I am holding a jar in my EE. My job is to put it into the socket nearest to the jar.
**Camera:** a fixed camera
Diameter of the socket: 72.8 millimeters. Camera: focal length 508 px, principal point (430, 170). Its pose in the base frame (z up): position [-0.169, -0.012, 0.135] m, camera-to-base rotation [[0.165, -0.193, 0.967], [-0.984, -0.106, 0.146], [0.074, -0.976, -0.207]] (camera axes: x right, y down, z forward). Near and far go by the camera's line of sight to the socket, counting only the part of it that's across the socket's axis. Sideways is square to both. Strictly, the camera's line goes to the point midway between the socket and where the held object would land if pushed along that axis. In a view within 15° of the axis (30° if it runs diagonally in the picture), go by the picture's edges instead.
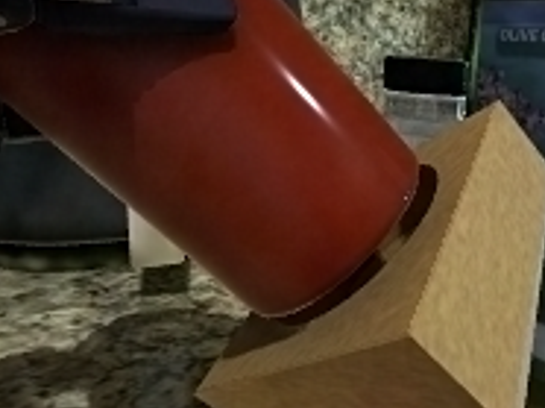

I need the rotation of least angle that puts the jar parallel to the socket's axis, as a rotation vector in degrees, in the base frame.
[0, 1, -1]
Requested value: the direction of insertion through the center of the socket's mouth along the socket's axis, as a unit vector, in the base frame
[0.28, -0.64, -0.72]
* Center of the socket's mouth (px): (355, 237)
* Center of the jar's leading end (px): (341, 233)
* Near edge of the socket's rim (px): (385, 266)
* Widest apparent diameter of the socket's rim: 218 px
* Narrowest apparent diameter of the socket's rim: 70 px
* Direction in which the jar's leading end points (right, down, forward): [0.61, 0.71, 0.34]
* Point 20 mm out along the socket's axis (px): (315, 196)
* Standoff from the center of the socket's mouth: 5.7 mm
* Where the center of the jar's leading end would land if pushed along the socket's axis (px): (353, 244)
